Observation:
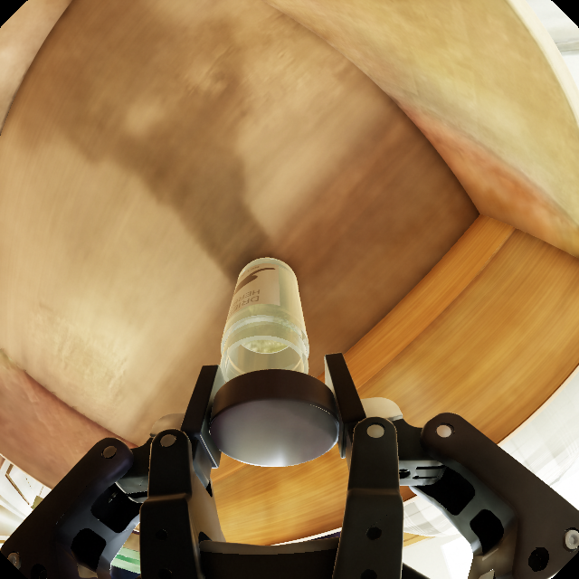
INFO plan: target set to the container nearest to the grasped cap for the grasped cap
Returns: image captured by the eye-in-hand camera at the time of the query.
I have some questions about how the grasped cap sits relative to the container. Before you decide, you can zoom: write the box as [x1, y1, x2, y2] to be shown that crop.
[160, 290, 380, 510]
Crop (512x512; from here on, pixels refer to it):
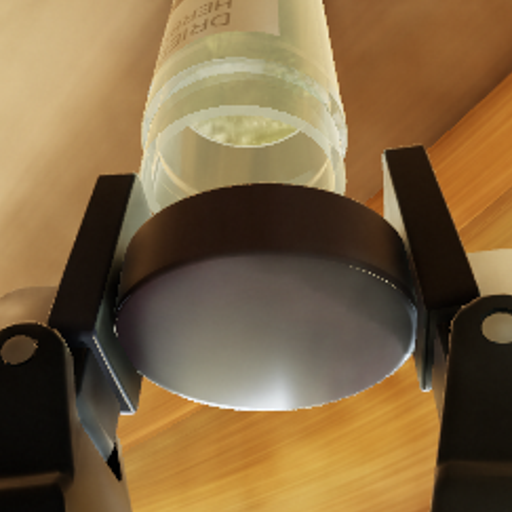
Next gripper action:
Shift the grasped cap 3.8 mm to the left and 3.1 mm away from the viewer. Then slide it straight on.
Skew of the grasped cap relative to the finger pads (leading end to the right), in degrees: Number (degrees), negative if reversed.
0.1
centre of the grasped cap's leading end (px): (266, 283)
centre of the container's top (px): (243, 187)
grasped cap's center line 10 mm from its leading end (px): (268, 336)
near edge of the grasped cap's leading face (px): (268, 181)
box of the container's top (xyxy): [141, 105, 347, 253]
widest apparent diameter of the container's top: 206 px
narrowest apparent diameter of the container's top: 145 px
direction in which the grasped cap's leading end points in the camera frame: [-0.06, -0.45, 0.89]
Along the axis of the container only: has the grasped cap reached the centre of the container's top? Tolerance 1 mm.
no
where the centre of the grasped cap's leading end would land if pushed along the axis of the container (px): (263, 176)
